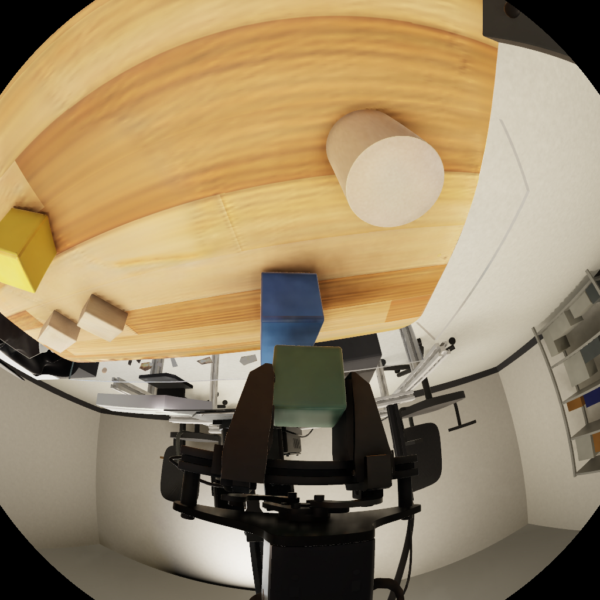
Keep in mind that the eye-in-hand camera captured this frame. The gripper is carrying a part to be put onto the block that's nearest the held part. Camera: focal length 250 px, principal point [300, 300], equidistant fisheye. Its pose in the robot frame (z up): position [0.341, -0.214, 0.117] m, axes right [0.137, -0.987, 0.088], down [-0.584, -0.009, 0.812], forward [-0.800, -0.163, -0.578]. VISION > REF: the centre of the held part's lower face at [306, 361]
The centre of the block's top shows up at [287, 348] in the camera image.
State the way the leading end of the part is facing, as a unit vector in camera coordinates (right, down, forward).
[0.02, -0.71, 0.70]
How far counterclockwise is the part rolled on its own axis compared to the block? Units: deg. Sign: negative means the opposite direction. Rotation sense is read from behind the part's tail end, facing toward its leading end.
5.5
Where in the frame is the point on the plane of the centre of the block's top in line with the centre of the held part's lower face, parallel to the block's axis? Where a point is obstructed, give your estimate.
[304, 339]
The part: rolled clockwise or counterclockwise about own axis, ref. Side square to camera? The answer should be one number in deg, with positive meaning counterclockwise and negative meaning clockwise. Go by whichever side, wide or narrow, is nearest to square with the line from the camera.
-3.1
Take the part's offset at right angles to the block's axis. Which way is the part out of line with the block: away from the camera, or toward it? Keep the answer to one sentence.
It is out of line toward the camera.
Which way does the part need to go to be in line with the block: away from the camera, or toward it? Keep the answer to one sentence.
It needs to go away from the camera.
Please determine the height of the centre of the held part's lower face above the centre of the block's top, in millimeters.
11.9 mm
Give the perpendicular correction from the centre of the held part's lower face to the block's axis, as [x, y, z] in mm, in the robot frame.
[-11.0, 7.8, 0.0]
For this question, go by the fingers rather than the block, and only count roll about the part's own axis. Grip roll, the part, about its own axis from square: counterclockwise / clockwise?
Counterclockwise
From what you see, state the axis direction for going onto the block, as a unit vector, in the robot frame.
[0.00, 0.00, -1.00]
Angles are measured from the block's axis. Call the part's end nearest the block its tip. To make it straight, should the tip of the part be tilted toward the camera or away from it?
The tip should be tilted 9.3° toward the camera.
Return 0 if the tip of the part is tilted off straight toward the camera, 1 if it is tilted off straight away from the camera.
1
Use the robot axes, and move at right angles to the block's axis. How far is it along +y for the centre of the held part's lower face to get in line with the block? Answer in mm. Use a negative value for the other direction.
7.8
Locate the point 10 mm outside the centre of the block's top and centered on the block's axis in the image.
[288, 365]
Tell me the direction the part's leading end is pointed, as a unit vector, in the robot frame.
[-0.14, -0.13, -0.98]
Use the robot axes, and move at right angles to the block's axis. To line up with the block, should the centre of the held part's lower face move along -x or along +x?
-x
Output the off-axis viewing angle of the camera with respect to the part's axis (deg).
59.4°
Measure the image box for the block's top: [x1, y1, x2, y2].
[260, 320, 325, 368]
